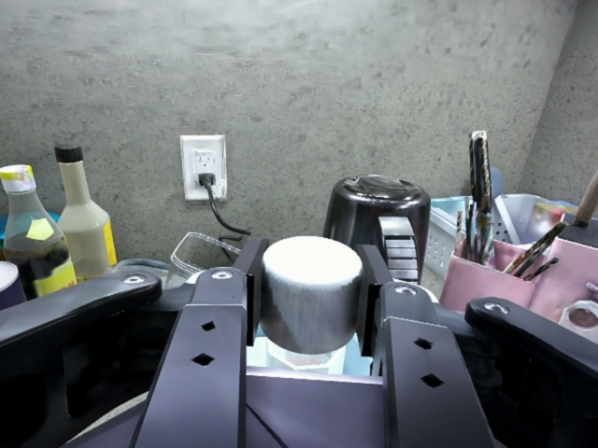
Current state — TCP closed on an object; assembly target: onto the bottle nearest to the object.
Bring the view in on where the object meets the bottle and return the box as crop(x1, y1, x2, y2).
crop(210, 230, 390, 410)
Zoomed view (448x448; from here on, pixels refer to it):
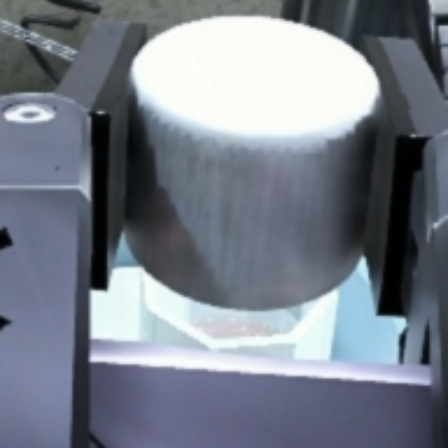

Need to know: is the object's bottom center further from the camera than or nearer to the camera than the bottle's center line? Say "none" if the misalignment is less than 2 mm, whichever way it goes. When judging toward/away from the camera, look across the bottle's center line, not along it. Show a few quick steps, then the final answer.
Bottom at (243, 224), bottle at (237, 272)
Gap along the axis ≈ 6.0 mm
Pushed straight on, it lands at (240, 259)
Its miss has a component of 13.2 px further from the camera
Scale that way ≈ 5.14 px/mm
Offset = 13.2 / 5.14 = 2.6 mm
Answer: Further

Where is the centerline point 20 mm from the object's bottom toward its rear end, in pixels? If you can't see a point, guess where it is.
(254, 96)

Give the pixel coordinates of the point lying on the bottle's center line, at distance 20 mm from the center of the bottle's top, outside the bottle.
(247, 147)
